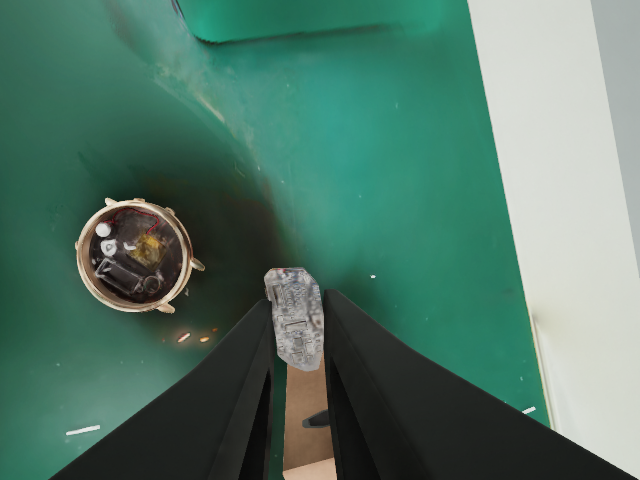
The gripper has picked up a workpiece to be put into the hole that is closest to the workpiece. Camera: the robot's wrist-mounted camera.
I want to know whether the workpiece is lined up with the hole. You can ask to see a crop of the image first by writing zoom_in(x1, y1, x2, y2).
zoom_in(200, 200, 470, 470)
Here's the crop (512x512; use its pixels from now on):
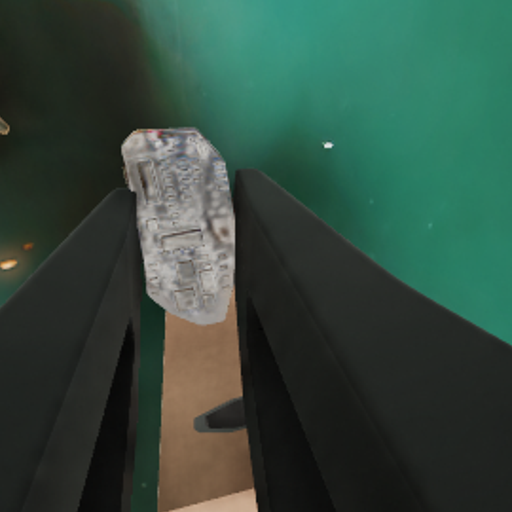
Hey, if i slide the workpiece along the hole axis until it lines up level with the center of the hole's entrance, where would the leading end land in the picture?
(234, 393)
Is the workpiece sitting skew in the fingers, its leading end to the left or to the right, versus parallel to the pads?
right
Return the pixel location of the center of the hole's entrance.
(258, 407)
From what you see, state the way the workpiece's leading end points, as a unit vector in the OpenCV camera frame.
[0.17, 0.93, 0.33]
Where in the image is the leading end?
(208, 322)
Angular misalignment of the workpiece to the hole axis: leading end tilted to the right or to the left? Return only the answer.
left
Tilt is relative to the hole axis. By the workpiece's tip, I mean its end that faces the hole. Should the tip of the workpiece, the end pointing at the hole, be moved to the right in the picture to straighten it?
Yes
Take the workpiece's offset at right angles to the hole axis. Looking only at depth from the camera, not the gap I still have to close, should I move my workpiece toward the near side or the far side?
Toward the near side.
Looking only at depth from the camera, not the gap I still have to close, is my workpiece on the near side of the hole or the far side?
It's on the far side.
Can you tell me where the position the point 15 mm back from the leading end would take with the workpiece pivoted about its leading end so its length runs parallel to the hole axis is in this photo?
(173, 228)
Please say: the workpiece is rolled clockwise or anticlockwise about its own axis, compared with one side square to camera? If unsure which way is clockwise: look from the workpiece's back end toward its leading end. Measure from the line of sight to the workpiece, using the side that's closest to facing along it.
clockwise
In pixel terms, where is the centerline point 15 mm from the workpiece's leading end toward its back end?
(185, 225)
